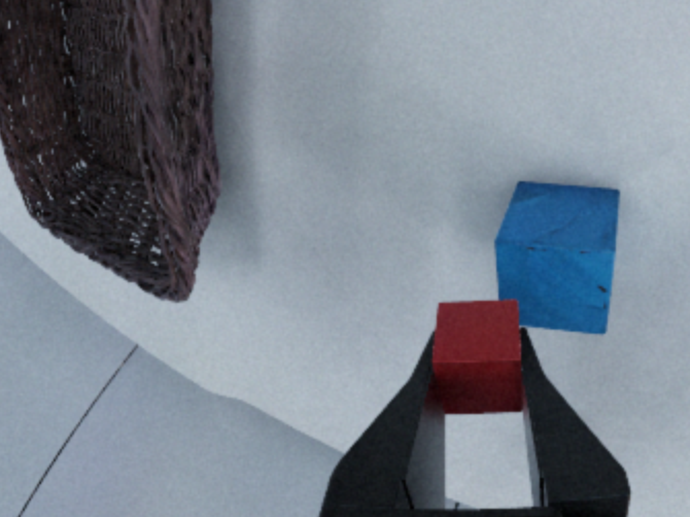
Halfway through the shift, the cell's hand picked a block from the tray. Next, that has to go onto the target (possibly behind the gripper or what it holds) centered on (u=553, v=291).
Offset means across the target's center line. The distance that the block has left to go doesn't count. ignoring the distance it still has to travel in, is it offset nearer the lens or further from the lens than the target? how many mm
nearer the lens, 5 mm
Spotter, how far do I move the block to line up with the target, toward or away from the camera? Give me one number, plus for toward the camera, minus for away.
-5 mm
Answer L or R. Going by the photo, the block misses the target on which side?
L
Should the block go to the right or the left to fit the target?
It should go to the right.
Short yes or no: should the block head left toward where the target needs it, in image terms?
No
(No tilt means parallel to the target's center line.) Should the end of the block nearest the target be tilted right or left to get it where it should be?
right
